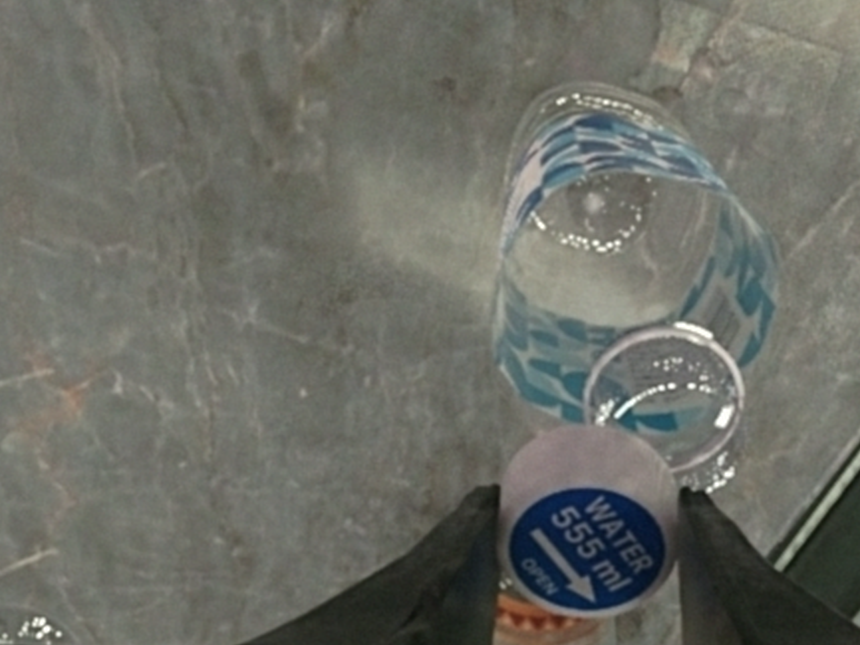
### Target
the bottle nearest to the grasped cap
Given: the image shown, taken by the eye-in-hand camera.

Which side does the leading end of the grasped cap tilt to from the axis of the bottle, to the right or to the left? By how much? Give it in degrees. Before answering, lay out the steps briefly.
Leading end at (588, 499)
10 mm back along its center line: (587, 534)
If it were straight, that would be at (592, 533)
The difference has a component of 5.1 px to the left
At about 6.14 px/mm, that's 5.1 / 6.14 = 0.8 mm
Its tail end leans asin(0.8 / 10) = 5° that way, so its leading end points to the right
=> 5° right
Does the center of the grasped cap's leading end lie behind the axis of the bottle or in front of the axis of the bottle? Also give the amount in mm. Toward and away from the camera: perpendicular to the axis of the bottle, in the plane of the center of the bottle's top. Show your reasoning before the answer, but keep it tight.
Leading end at (588, 499), bottle at (676, 443)
Gap along the axis ≈ 2.3 mm
Pushed straight on, it lands at (587, 492)
Its miss has a component of 29.8 px away from the viewer
Scale that way ≈ 4.87 px/mm
Offset = 29.8 / 4.87 = 6.1 mm
=> 6.1 mm behind
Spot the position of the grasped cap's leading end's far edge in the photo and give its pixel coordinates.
(605, 566)
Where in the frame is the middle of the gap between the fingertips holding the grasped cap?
(588, 483)
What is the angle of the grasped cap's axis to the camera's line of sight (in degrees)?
35
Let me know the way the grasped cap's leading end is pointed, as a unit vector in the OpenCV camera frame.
[0.01, -0.54, 0.84]
